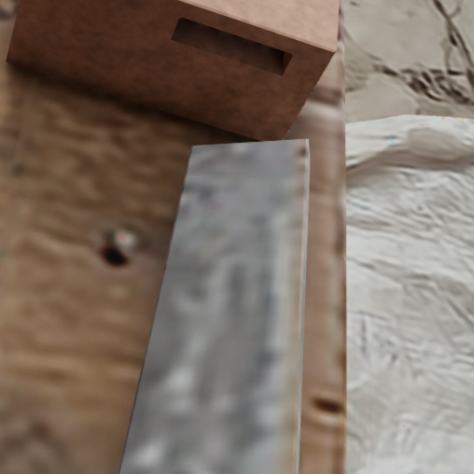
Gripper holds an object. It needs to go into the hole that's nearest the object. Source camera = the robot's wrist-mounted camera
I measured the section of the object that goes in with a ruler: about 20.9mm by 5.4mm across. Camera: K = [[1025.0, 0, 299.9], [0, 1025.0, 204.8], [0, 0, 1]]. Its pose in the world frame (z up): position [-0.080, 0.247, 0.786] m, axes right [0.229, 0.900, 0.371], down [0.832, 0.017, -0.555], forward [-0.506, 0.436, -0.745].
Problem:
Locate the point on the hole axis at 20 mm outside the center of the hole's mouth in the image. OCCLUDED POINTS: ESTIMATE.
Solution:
(220, 128)
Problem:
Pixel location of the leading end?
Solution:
(253, 150)
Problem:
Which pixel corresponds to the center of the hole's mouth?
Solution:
(232, 47)
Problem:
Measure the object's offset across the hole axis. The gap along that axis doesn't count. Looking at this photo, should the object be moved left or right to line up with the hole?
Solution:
It should be moved left.
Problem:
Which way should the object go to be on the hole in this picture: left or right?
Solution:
left
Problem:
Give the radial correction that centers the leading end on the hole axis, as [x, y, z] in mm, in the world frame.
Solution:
[-2.2, -6.8, 3.3]
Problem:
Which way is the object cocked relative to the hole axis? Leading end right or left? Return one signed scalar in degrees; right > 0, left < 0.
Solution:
1
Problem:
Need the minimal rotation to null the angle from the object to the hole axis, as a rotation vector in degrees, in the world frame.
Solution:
[3, 9, 4]
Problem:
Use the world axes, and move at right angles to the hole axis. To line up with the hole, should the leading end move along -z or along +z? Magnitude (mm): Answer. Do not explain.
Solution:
3.3 mm +z
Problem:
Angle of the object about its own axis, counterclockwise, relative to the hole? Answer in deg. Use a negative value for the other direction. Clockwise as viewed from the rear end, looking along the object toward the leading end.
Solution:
25
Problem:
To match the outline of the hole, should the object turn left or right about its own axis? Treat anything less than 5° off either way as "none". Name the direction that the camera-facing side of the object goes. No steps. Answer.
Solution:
right
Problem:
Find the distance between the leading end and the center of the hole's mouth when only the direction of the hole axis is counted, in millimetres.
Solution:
19.5
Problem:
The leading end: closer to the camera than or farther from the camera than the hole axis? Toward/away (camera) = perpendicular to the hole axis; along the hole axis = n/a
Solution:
farther
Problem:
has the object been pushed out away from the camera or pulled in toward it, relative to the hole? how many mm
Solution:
pushed out away from the camera, 4.9 mm
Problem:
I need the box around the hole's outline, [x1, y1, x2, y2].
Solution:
[170, 16, 293, 75]
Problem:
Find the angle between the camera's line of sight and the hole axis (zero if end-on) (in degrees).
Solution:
44
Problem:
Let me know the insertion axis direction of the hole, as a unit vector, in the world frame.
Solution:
[-0.95, 0.31, 0.00]
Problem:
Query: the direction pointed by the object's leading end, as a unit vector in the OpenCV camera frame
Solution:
[0.05, -0.66, 0.75]
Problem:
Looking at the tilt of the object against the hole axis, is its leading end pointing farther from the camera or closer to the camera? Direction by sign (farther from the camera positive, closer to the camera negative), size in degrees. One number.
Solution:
10
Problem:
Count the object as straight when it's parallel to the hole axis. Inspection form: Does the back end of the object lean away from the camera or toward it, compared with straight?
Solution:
The back end leans 10° toward the camera.
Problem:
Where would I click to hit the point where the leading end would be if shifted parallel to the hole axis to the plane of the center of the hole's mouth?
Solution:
(263, 70)
